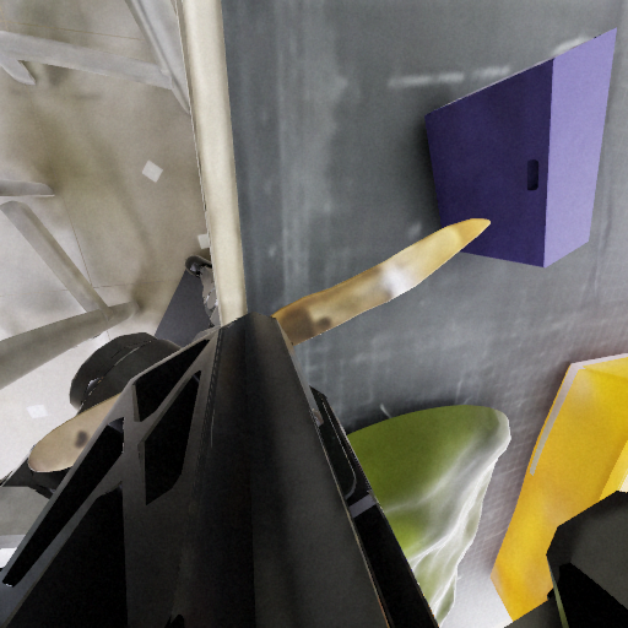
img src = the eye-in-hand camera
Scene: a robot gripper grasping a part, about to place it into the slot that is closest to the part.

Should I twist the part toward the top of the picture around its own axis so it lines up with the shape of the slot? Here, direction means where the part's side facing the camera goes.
no
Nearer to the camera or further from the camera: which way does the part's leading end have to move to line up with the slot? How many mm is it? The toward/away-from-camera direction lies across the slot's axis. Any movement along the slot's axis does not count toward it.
6.3 mm further
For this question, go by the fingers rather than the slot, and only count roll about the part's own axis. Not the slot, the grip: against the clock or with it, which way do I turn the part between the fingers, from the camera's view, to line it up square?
with
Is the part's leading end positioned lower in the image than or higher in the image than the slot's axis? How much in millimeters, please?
5.8 mm lower
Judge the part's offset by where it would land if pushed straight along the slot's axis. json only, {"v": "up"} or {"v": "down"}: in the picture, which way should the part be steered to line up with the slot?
{"v": "up"}
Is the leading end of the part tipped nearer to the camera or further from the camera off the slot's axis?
nearer
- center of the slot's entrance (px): (532, 175)
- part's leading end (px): (491, 220)
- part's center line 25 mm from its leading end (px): (414, 260)
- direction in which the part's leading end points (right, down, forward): [0.88, -0.46, -0.06]
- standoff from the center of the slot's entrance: 27.8 mm
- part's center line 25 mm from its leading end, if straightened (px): (422, 258)
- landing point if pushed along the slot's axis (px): (561, 180)
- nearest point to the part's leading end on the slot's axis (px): (466, 212)
